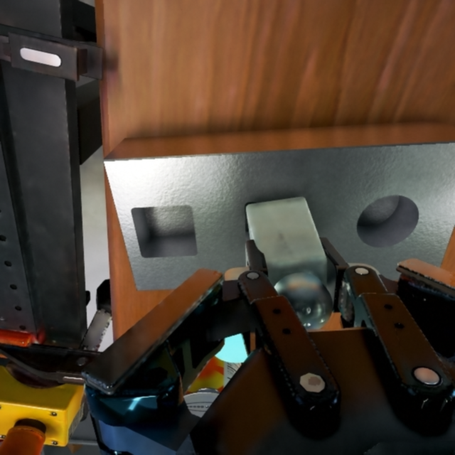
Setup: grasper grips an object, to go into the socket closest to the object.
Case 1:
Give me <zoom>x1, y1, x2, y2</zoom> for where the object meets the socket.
<zoom>170, 140, 390, 360</zoom>
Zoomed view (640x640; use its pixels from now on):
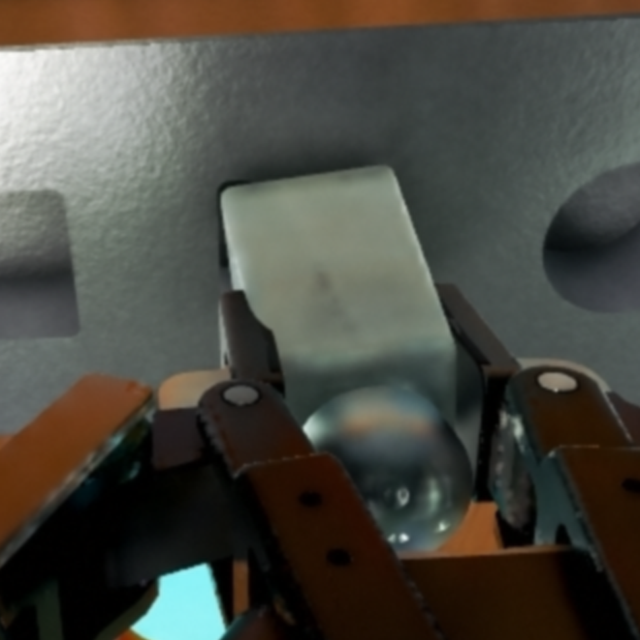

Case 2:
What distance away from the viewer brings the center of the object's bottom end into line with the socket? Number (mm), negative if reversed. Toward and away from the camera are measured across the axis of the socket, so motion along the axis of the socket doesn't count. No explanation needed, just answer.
3

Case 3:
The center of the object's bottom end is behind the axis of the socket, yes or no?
No

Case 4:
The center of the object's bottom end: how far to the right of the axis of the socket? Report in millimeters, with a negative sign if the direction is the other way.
1

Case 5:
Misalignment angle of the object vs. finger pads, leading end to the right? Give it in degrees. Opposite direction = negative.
0

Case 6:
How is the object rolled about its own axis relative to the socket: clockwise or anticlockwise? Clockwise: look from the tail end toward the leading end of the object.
Anticlockwise

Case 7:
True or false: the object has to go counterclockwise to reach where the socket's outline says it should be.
False.

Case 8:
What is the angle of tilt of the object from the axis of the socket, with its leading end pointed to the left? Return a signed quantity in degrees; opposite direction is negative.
1

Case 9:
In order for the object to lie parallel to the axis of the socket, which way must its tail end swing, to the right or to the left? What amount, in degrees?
1° left
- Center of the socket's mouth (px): [305, 255]
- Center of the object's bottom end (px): [311, 248]
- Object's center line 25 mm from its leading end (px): [331, 315]
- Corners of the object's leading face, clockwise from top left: [218, 186], [392, 160], [397, 305], [238, 327]
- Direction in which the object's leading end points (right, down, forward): [-0.02, -0.50, 0.86]
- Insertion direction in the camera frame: [0.00, -0.51, 0.86]
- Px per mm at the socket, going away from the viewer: 4.0
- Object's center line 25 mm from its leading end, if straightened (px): [328, 315]
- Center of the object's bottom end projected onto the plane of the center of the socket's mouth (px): [309, 241]
